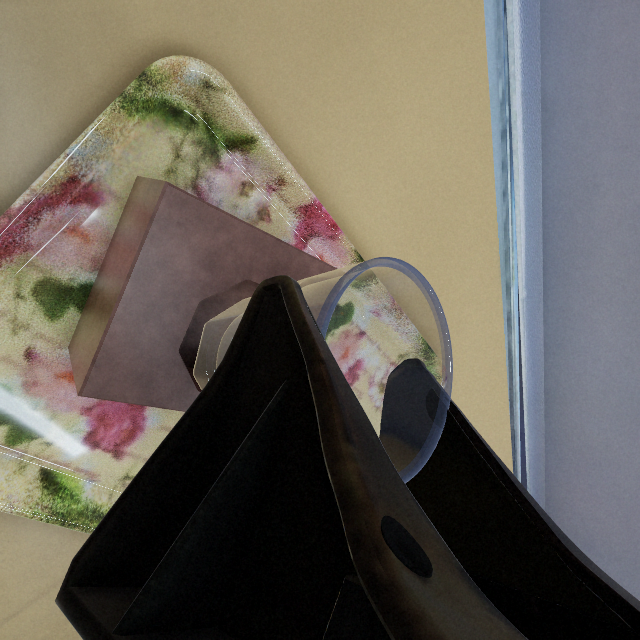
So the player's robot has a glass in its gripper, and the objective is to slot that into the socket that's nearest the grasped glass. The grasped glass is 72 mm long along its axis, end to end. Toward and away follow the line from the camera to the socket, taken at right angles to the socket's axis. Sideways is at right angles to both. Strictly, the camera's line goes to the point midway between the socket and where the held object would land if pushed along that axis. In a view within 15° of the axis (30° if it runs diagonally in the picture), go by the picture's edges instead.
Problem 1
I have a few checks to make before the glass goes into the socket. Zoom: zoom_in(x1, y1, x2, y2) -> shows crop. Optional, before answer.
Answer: zoom_in(120, 190, 500, 570)
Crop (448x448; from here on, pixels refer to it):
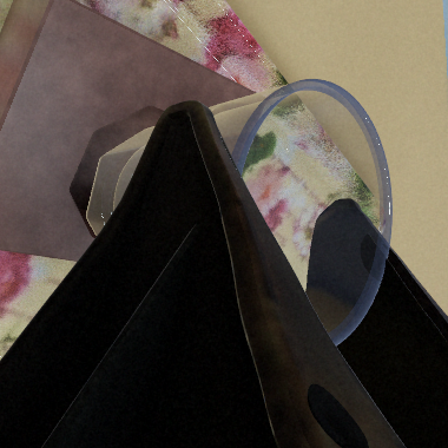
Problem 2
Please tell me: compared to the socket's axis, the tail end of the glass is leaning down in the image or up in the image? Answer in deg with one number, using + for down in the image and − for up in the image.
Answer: -21
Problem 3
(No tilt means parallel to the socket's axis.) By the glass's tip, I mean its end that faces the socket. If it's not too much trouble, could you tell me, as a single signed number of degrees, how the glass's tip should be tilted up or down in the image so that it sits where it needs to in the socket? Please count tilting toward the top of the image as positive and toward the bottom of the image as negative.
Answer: +21°
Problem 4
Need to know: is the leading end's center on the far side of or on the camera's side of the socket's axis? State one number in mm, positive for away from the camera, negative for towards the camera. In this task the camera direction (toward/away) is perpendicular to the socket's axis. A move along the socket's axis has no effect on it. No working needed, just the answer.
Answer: -2.6
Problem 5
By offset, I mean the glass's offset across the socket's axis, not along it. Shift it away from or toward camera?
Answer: Away
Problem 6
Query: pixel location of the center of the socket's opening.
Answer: (146, 179)
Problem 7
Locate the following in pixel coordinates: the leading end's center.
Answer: (150, 201)
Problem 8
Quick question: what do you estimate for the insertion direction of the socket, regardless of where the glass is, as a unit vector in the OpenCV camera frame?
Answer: [-0.55, -0.31, 0.78]
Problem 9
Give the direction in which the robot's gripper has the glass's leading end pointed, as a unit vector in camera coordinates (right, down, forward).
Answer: [-0.70, 0.03, 0.71]
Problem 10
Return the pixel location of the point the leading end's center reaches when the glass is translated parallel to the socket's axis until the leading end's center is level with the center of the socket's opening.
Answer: (132, 185)
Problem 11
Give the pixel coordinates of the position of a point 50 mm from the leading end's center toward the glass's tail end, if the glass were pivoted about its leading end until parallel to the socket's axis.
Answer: (229, 276)
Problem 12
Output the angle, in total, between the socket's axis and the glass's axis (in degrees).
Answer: 22°
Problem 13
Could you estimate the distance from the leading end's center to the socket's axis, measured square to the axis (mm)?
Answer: 5.5 mm
